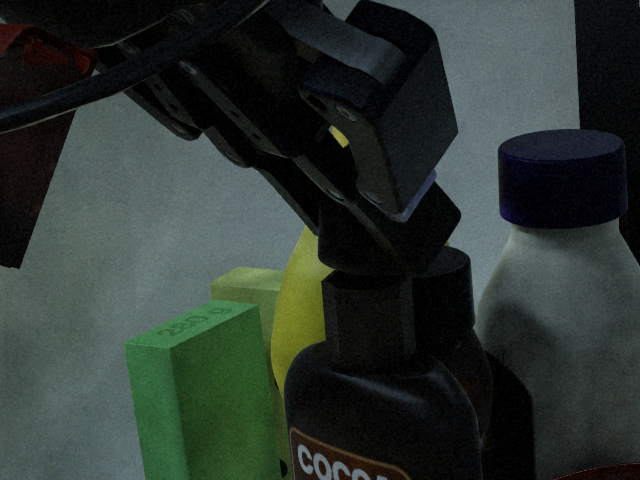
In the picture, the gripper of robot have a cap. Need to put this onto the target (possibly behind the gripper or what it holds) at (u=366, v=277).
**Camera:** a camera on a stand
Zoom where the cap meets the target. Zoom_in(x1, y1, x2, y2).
zoom_in(270, 190, 460, 380)
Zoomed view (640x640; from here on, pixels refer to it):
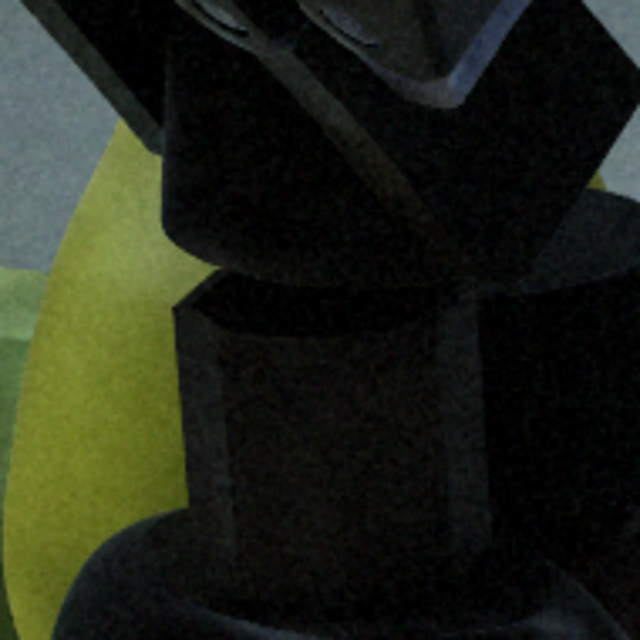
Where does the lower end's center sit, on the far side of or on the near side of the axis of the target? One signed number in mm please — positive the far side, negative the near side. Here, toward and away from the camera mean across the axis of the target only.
-3.3
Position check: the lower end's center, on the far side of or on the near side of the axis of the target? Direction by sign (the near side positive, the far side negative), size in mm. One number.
3.3
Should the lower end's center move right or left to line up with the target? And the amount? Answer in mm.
Left, 2.0 mm
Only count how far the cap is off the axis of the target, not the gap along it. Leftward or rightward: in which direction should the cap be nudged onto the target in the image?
Leftward
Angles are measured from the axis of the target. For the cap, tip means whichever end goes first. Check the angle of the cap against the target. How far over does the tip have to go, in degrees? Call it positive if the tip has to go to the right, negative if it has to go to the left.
+6.4°
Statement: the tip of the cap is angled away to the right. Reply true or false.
false
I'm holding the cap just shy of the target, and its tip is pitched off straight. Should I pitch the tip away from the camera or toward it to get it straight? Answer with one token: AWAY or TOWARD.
TOWARD
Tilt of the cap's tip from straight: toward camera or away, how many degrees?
Away, 1.8°
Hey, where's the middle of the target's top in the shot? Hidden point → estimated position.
(324, 295)
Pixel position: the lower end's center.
(343, 229)
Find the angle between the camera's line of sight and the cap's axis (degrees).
70.5°
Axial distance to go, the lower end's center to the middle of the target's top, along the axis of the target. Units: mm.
6.7 mm
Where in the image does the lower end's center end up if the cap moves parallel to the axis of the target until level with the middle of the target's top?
(348, 305)
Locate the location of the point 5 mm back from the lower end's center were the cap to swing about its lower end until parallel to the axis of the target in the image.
(339, 172)
